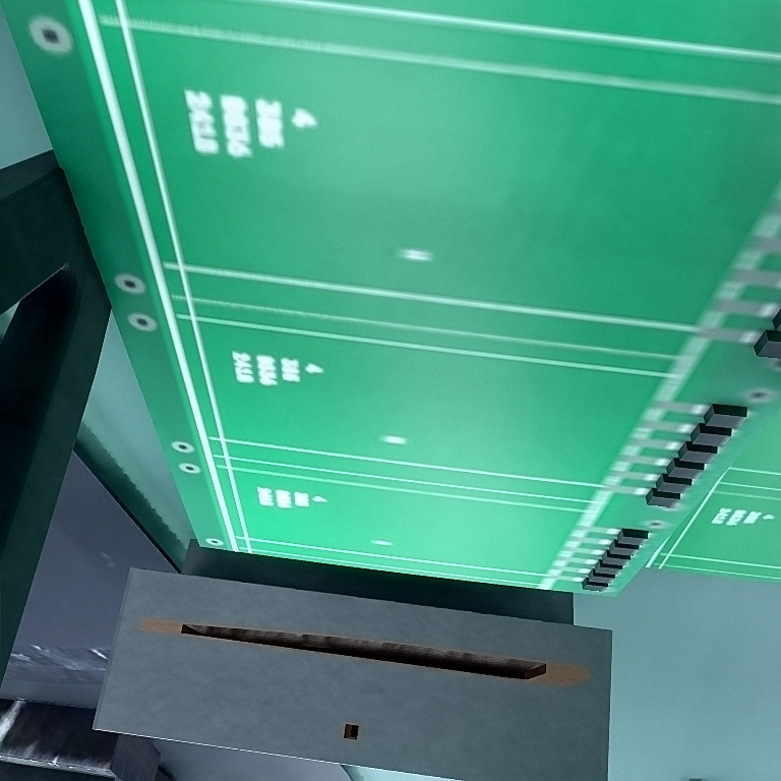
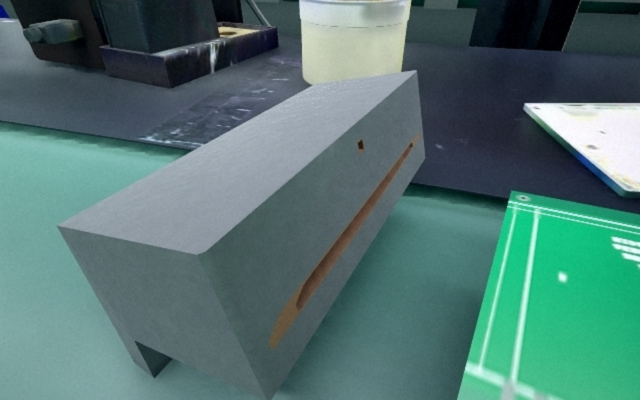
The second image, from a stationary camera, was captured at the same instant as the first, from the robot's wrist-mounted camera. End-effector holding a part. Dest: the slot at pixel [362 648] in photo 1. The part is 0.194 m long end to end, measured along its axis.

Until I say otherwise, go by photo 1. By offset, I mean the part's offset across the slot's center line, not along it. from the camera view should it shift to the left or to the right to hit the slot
to the left

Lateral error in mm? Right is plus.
9.5 mm

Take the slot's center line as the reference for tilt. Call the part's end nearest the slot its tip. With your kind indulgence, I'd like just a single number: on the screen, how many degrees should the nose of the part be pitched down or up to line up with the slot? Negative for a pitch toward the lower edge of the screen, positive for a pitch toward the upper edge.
+10°

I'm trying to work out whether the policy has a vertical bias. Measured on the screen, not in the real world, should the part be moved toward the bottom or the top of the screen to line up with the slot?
Bottom

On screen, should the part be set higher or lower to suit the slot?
lower

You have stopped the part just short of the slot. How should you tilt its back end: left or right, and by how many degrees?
Left, 3°

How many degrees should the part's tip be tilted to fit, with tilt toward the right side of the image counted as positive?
3°
